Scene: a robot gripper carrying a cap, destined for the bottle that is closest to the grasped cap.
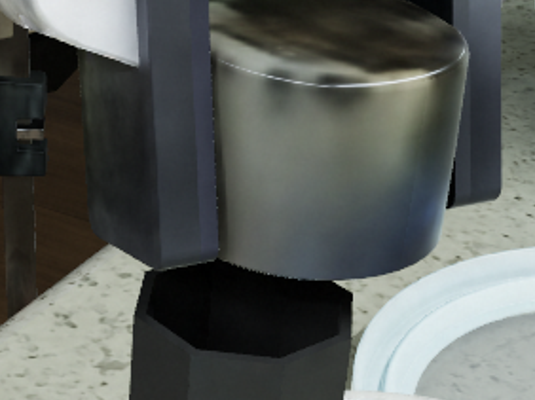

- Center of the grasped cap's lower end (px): (303, 217)
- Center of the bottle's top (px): (245, 303)
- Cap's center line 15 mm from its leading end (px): (316, 105)
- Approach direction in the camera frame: [-0.06, 0.86, 0.50]
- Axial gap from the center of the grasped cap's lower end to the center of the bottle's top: 9.4 mm
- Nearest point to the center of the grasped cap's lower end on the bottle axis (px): (252, 236)

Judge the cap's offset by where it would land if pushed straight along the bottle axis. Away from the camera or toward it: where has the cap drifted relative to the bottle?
Away from it

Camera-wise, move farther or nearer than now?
Nearer
